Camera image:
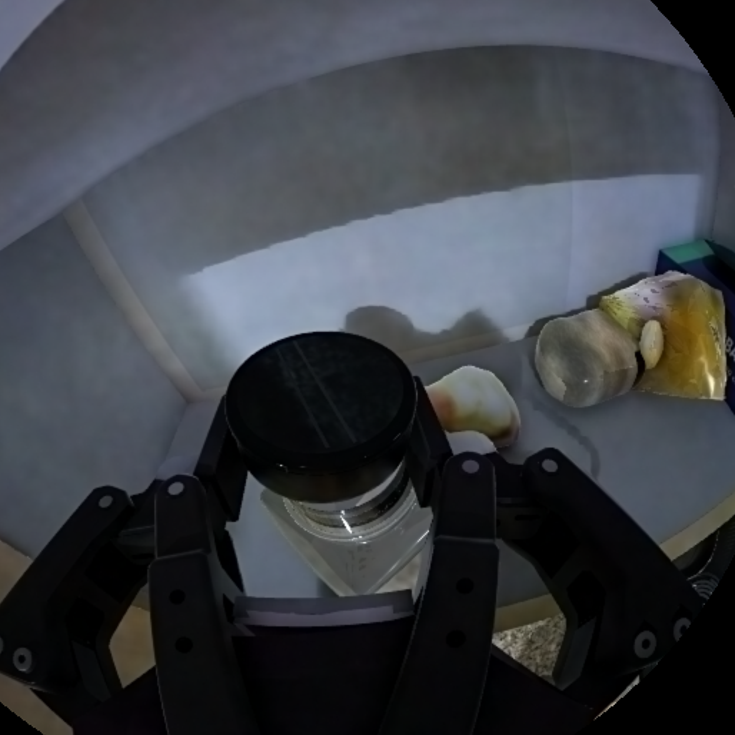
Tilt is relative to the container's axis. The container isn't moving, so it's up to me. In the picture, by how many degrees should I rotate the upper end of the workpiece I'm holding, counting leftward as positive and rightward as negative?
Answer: 14°
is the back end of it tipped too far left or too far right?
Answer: right
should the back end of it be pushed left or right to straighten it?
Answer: left
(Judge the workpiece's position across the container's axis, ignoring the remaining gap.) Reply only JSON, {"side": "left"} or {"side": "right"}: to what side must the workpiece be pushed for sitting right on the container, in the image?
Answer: {"side": "right"}
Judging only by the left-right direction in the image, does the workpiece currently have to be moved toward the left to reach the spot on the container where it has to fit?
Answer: No
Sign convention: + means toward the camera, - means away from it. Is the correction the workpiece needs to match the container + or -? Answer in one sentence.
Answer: The correction is +.
